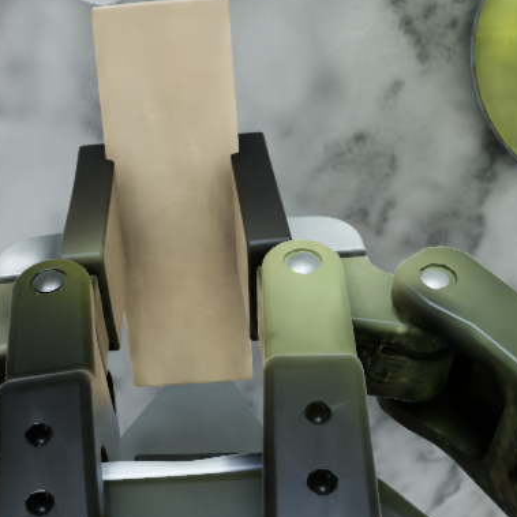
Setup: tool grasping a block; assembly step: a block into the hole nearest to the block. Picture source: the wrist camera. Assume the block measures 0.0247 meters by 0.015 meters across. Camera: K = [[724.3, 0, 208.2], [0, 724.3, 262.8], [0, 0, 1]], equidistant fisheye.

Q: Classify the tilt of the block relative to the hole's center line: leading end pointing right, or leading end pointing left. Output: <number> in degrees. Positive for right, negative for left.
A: 1.3
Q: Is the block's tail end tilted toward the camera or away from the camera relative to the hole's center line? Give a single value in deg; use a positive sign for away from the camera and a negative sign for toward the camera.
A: -2.8
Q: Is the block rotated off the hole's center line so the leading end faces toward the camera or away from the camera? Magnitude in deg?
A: 2.8° away
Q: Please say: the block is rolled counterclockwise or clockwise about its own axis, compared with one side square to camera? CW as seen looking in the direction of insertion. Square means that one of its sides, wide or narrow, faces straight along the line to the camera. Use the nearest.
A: clockwise
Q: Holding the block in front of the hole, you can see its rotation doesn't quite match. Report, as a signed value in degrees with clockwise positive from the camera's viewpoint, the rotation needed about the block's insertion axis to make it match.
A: +2.6 degrees
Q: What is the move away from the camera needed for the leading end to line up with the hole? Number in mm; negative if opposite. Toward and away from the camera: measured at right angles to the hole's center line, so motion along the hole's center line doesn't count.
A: 0.3
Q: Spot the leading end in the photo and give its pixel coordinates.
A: (193, 368)
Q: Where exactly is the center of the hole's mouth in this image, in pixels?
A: (189, 473)
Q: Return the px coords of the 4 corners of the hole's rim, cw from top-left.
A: (135, 454), (248, 452), (249, 493), (125, 496)
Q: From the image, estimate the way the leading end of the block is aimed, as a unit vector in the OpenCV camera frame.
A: [0.07, 0.94, 0.33]
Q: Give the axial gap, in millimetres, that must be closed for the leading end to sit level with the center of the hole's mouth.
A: 27.0 mm
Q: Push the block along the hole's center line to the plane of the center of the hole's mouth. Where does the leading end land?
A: (201, 473)
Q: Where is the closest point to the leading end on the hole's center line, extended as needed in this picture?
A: (181, 368)
